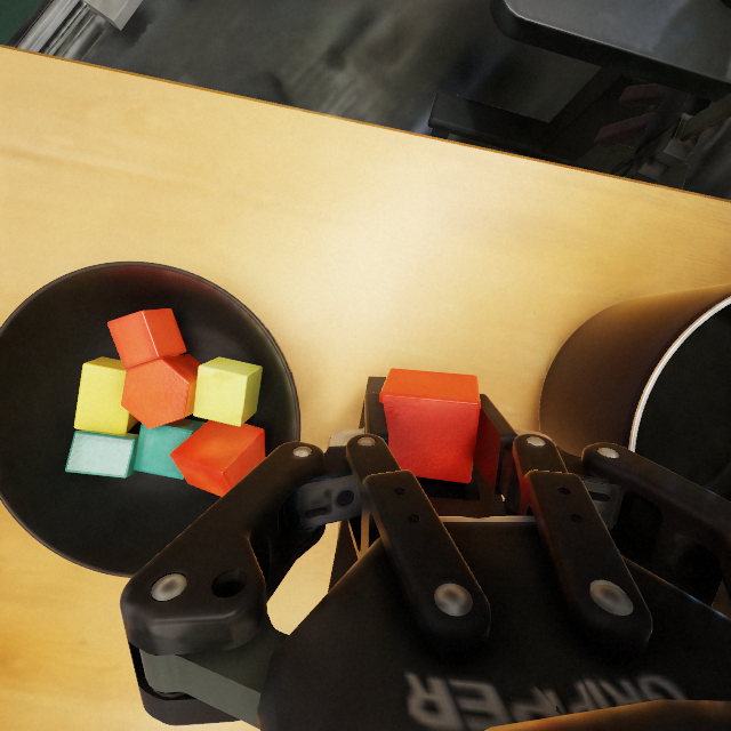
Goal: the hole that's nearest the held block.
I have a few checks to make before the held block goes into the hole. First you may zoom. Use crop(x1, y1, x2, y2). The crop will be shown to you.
crop(310, 340, 520, 550)
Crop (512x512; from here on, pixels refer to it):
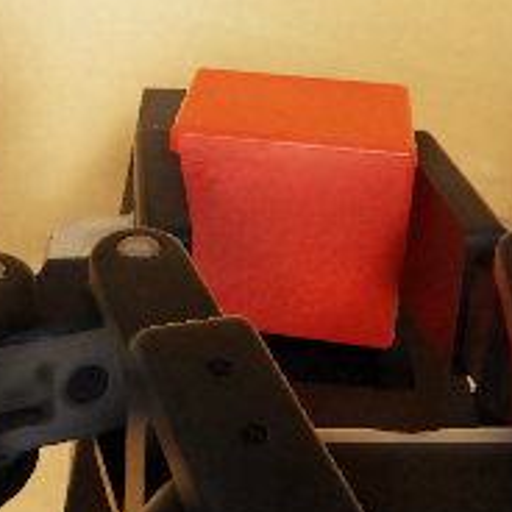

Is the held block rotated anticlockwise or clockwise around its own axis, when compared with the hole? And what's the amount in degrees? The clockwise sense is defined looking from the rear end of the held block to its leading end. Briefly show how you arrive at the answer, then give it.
Across its leading end, its midline runs from [178, 278] to [390, 305]
Matched to the hole, that would run from [177, 284] to [389, 297]
So it's rolled about 7° clockwise
Final answer: 7° clockwise

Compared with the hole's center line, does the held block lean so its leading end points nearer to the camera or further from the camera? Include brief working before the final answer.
If it were straight, the held block would be seen about 51° from end-on
It's seen about 55° from end-on
Its rear end leans 55 - 51 = 4° further from the camera, so its leading end points nearer to the camera
Final answer: Nearer

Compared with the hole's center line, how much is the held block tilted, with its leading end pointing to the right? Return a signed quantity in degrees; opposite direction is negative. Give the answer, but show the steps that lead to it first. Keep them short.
Leading end at [282, 291]
30 mm back along its center line: [294, 134]
If it were straight, that would be at [296, 141]
The difference has a component of 2.6 px to the left
At about 6.38 px/mm, that's 2.6 / 6.38 = 0.4 mm
Its rear end leans asin(0.4 / 30) = 1° that way, so its leading end points to the right
Final answer: 1

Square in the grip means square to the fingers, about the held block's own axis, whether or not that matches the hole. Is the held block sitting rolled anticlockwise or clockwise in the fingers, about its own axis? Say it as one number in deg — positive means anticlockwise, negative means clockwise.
-13

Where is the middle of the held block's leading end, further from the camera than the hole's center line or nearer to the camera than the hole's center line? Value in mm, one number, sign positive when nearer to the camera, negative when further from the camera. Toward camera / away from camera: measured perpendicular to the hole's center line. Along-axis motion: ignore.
-0.8

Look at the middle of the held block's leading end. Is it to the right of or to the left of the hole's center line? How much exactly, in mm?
0.2 mm left

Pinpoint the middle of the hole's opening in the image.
[280, 316]

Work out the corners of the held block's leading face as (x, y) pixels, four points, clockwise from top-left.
[189, 239], [388, 263], [392, 353], [165, 322]

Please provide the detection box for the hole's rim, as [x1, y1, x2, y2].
[154, 254, 417, 391]

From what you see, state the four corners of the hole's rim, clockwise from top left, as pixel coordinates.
[167, 254], [391, 268], [417, 391], [154, 371]

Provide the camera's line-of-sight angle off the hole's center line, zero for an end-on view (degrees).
50

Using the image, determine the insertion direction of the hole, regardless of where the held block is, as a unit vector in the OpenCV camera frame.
[-0.01, 0.89, 0.45]

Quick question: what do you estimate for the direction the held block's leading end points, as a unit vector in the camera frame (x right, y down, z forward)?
[-0.01, 0.92, 0.38]

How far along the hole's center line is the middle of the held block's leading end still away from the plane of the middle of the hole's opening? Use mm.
4.9 mm

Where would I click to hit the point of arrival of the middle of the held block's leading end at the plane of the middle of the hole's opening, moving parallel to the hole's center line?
[280, 313]
